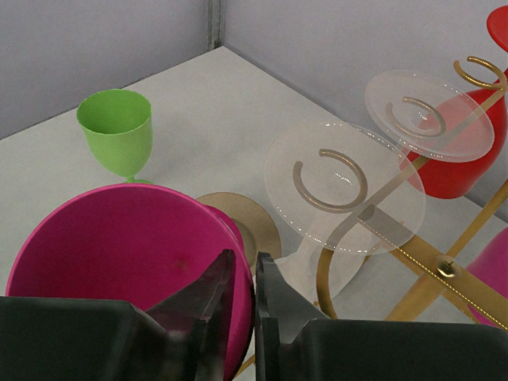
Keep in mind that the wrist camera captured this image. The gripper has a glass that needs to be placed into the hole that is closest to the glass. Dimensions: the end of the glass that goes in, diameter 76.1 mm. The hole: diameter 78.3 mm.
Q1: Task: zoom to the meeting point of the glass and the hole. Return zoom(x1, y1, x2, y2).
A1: zoom(50, 140, 290, 380)
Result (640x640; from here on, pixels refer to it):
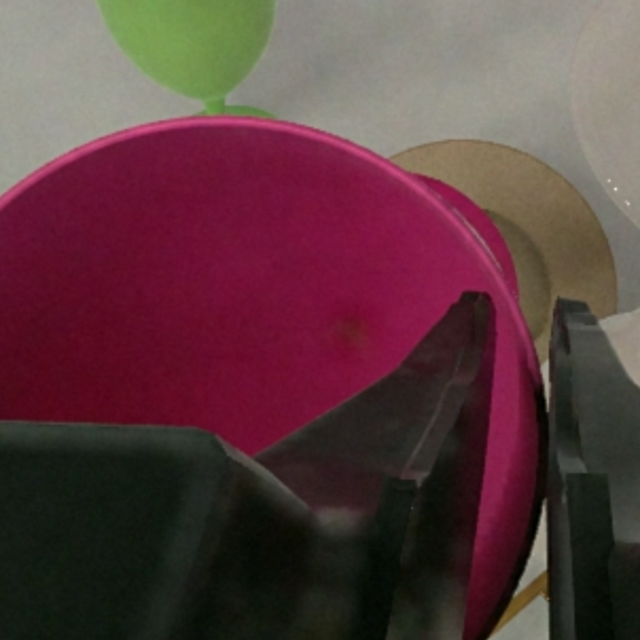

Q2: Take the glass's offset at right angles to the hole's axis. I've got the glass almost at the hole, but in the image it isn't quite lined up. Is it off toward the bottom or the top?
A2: top

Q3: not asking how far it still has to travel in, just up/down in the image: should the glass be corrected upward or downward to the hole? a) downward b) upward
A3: a

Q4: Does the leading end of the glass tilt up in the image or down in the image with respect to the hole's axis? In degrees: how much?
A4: up, 1.7°

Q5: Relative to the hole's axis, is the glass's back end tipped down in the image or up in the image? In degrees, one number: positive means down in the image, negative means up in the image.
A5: +1.7

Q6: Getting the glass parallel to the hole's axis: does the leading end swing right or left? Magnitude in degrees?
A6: right, 0.7°

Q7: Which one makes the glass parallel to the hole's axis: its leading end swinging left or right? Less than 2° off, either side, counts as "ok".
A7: ok

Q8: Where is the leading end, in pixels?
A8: (388, 300)

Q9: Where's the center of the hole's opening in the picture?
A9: (461, 294)

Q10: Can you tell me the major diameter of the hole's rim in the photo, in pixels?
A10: 180 px

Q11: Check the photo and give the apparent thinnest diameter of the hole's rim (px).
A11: 177 px

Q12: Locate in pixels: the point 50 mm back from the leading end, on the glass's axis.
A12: (360, 322)

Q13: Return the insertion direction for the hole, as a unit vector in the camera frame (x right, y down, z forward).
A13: [-0.01, 0.09, 1.00]

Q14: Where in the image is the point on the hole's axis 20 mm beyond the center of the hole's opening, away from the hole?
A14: (457, 297)

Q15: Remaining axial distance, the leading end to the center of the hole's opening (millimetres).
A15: Hard to tell when looking along the axis: about 109 to 155 mm. A look from the side would help.

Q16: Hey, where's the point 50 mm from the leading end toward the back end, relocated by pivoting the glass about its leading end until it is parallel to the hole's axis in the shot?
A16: (358, 316)

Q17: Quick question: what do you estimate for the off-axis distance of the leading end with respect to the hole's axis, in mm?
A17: 14 mm
